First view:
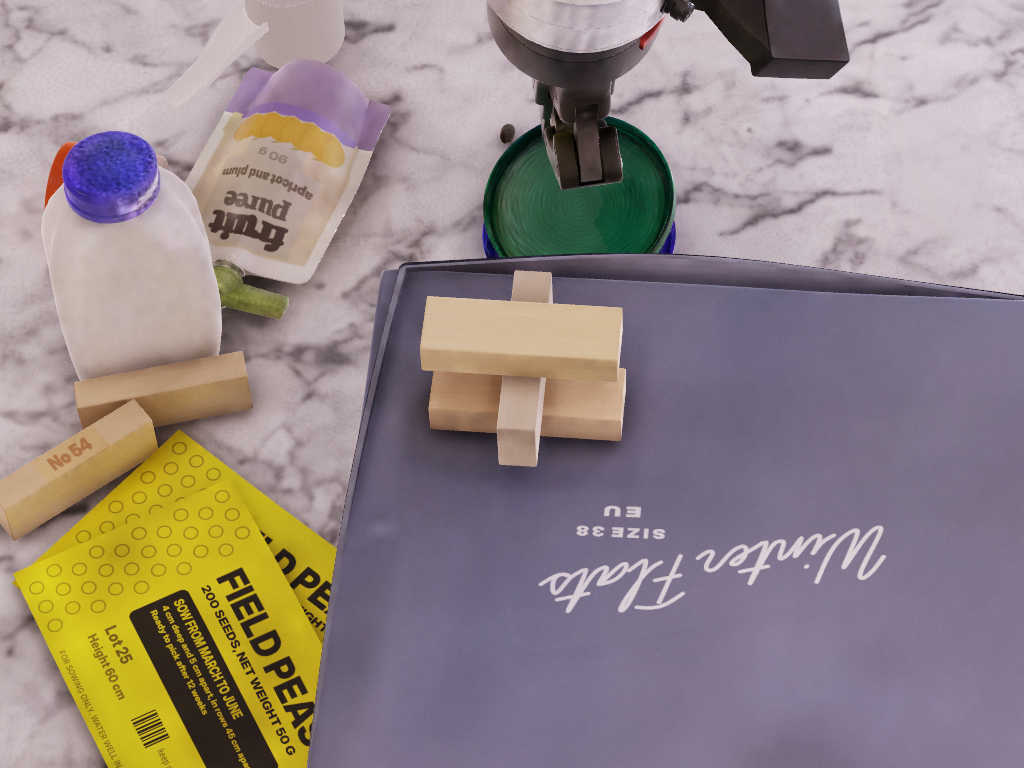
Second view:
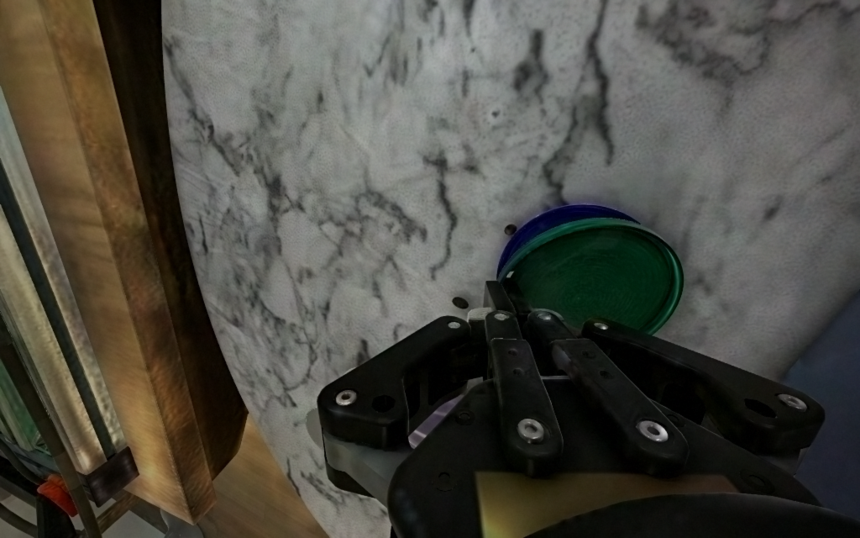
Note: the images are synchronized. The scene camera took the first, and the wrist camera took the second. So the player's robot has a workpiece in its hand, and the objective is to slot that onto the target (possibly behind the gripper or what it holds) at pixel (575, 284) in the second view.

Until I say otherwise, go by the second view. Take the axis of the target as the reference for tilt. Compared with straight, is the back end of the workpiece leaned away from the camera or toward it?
Away from the camera

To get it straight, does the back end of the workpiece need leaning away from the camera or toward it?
Toward the camera

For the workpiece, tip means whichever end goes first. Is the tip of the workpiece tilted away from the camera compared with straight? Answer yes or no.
no

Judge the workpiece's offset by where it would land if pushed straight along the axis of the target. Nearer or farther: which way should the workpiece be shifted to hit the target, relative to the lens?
Farther

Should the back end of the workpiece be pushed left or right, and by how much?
Left, 7°
